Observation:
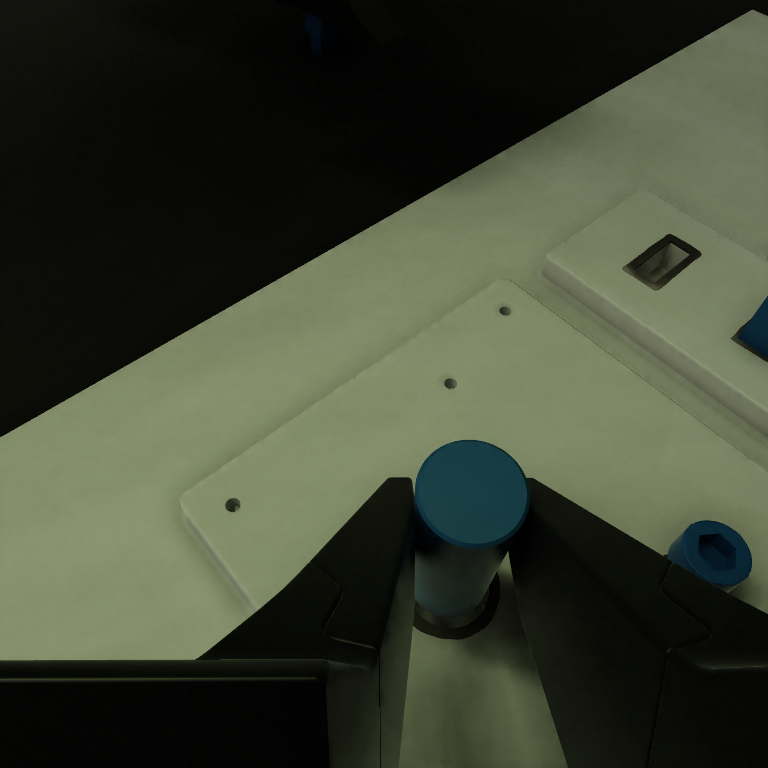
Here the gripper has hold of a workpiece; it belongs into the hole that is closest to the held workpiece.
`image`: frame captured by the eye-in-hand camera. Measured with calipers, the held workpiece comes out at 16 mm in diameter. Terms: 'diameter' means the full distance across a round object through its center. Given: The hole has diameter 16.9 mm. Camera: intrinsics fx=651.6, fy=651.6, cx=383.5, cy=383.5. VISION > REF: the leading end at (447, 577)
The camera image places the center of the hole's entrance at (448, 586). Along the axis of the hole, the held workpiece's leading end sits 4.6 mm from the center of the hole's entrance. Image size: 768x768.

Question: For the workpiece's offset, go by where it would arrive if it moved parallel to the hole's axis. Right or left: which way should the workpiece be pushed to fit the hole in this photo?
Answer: It should be pushed to the right.

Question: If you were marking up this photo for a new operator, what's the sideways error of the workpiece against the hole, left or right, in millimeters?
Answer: Left, 0.6 mm

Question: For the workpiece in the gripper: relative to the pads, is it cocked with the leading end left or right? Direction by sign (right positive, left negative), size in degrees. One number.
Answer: 0.3

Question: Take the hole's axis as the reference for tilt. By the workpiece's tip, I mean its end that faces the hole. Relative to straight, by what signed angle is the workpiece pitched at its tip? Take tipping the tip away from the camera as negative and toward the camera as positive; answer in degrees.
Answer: -5.6°

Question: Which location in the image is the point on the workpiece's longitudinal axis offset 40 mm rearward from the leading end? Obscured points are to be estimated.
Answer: (466, 512)

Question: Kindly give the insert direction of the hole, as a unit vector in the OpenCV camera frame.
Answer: [-0.02, 0.58, 0.81]

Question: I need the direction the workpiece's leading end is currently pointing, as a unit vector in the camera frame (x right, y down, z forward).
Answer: [0.01, 0.50, 0.86]

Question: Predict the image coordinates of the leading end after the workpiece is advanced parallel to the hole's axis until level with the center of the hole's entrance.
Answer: (445, 584)

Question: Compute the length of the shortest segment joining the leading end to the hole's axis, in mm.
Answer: 0.7 mm
